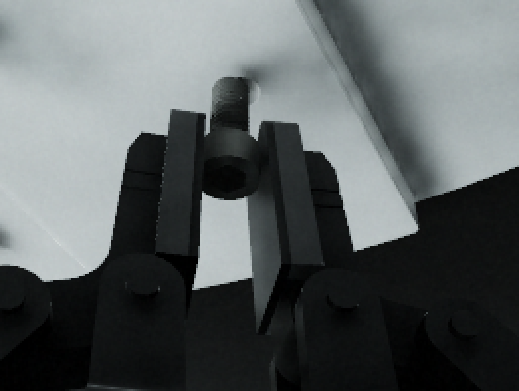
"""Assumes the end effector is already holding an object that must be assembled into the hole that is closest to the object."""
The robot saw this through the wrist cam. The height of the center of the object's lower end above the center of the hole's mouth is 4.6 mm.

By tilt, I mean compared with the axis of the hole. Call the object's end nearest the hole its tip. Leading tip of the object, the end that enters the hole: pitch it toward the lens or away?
Toward the lens
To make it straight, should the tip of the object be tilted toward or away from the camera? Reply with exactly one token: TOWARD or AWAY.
TOWARD
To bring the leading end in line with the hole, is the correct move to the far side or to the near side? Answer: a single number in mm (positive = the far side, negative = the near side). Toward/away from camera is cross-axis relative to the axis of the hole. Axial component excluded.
4.8
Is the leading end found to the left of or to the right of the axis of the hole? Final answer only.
Left
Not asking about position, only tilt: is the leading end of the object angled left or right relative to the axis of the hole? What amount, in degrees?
Left, 1.4 degrees
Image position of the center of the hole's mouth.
[240, 92]
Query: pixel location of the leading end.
[230, 90]
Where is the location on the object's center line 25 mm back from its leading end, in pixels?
[228, 167]
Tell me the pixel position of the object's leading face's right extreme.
[249, 91]
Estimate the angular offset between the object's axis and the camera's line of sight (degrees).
37.6 degrees
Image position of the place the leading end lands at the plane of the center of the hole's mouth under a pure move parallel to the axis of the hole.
[231, 76]
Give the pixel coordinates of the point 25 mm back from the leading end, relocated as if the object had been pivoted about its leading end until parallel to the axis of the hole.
[224, 173]
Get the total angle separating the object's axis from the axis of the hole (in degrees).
4.5 degrees
